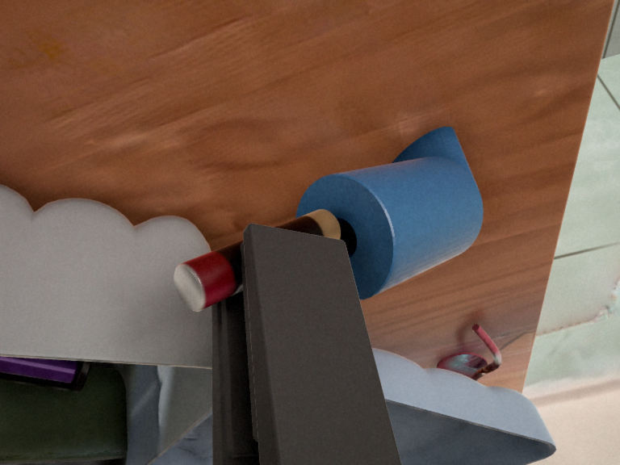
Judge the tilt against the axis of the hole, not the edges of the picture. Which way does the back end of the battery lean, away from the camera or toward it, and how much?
Away from the camera, 1.6 degrees.

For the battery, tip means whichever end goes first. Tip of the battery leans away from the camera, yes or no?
No

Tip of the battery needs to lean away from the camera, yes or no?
Yes

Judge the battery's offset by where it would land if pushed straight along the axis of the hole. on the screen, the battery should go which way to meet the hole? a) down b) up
a

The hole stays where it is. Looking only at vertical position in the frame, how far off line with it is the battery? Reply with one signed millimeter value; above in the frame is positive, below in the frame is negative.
+4 mm

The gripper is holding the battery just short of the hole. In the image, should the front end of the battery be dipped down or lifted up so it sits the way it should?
down

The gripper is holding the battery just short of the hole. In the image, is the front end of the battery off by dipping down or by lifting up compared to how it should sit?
up

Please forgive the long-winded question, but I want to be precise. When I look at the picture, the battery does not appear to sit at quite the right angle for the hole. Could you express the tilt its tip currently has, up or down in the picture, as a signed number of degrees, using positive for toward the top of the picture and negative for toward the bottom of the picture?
+5.2°
